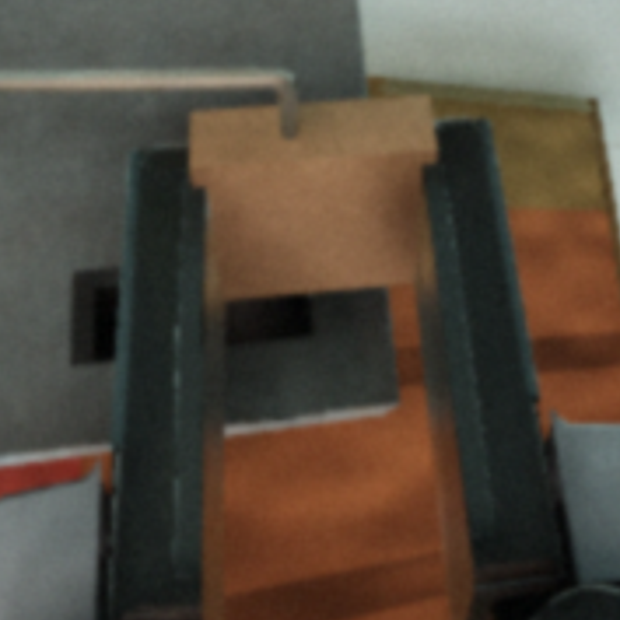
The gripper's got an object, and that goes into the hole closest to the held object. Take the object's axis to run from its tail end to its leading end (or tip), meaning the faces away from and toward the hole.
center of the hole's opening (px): (191, 303)
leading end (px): (317, 265)
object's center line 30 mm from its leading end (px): (311, 94)
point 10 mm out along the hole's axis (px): (181, 291)
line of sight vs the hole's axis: 8°
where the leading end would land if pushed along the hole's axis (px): (317, 273)
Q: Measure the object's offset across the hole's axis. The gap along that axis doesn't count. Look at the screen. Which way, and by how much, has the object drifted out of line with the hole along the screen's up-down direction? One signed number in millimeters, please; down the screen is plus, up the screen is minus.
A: -3 mm
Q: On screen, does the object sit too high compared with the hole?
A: Yes
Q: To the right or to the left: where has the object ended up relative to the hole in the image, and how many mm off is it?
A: To the right, 13 mm
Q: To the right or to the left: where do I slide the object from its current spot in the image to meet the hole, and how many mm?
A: To the left, 13 mm
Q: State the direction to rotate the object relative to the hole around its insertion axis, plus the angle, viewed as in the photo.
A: counterclockwise, 2°
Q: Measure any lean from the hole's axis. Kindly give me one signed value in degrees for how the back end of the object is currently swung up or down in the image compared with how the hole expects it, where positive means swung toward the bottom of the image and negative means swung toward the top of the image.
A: -18°
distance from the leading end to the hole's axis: 13 mm
